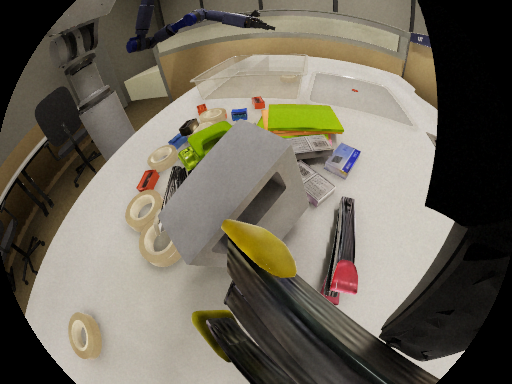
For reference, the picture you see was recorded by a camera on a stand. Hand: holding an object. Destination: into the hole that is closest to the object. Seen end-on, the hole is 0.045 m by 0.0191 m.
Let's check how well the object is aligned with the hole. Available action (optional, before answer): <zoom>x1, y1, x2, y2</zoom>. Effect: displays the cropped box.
<zoom>30, 90, 300, 360</zoom>
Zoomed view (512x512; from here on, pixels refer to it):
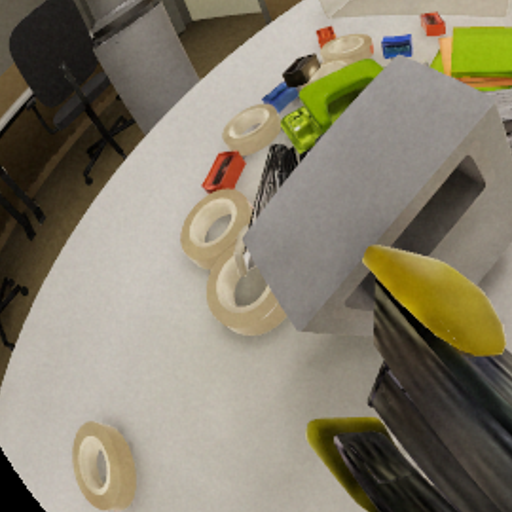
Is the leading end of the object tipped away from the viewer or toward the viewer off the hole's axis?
Away
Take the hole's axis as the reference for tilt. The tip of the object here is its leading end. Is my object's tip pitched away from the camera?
Yes.
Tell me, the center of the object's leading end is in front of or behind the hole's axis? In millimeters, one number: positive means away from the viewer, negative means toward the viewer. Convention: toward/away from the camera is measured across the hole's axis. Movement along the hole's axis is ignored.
-10.3
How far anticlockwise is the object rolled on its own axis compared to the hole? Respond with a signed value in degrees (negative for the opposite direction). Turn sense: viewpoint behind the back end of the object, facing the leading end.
15
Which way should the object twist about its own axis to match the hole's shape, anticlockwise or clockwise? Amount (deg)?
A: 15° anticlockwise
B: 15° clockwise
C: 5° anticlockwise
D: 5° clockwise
B
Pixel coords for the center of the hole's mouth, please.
[419, 241]
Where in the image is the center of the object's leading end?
[370, 355]
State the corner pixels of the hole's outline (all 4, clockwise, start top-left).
[469, 151], [487, 185], [379, 312], [338, 306]
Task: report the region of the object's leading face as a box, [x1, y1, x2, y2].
[297, 238, 446, 434]
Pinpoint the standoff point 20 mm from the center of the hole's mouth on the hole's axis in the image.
[481, 295]
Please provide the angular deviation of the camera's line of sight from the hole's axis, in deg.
63
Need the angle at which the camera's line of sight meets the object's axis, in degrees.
45
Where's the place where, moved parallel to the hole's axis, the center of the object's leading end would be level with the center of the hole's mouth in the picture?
[324, 299]
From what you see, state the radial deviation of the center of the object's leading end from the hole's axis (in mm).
26.6
